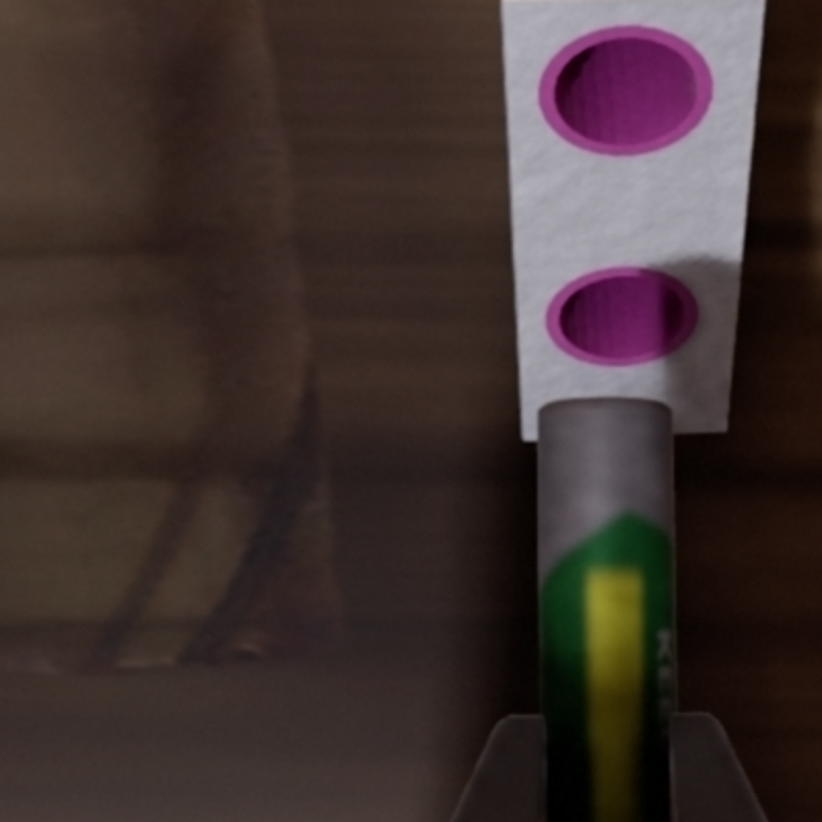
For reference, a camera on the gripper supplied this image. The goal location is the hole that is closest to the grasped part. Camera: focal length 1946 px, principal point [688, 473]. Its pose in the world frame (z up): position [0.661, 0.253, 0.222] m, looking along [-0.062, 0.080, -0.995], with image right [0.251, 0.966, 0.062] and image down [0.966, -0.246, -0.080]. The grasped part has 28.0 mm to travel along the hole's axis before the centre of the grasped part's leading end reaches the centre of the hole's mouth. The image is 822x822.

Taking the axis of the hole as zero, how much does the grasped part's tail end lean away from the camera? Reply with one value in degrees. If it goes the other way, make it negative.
31

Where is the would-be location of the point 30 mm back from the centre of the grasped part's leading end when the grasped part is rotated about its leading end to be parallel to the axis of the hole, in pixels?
[632, 756]

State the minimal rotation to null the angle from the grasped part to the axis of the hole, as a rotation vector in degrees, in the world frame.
[-7, -30, 3]

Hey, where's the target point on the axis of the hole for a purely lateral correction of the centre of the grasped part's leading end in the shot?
[651, 356]

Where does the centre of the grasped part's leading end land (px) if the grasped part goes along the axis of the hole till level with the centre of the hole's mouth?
[584, 141]

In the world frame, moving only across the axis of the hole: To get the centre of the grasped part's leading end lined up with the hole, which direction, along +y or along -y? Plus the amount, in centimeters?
+y, 0.4 cm

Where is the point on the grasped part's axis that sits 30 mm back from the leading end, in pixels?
[609, 802]

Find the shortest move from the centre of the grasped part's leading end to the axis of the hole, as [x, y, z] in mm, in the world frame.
[-2.0, 4.0, 4.4]

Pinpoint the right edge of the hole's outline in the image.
[698, 87]

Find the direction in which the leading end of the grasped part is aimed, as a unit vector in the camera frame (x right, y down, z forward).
[-0.02, -1.00, 0.09]

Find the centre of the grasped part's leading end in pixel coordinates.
[604, 402]

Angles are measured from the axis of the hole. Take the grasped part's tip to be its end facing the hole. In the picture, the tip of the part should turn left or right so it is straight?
left

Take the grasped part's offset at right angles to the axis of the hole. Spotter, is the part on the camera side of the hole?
No

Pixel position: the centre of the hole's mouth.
[626, 93]
